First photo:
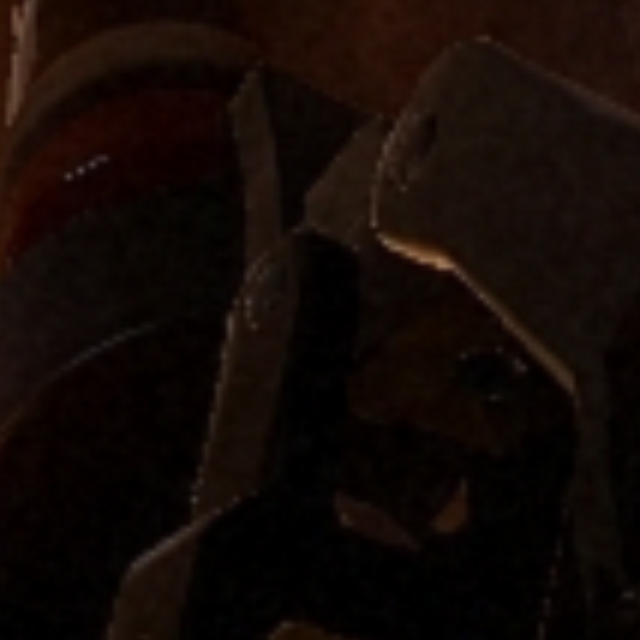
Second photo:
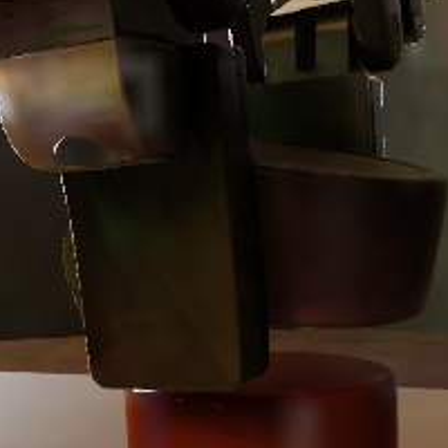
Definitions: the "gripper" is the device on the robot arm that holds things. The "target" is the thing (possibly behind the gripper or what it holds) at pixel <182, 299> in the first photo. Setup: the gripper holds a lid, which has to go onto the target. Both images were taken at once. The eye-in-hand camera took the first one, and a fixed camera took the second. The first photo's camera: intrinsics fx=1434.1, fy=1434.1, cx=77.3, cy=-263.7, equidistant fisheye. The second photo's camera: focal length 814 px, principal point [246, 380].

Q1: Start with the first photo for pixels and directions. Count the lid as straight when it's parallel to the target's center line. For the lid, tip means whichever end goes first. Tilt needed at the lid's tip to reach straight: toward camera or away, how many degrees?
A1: Away, 10°
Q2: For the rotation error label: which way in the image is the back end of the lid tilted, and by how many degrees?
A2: Right, 6°
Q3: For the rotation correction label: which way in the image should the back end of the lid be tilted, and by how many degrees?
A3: Left, 6°
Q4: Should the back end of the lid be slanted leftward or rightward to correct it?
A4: It should be slanted leftward.
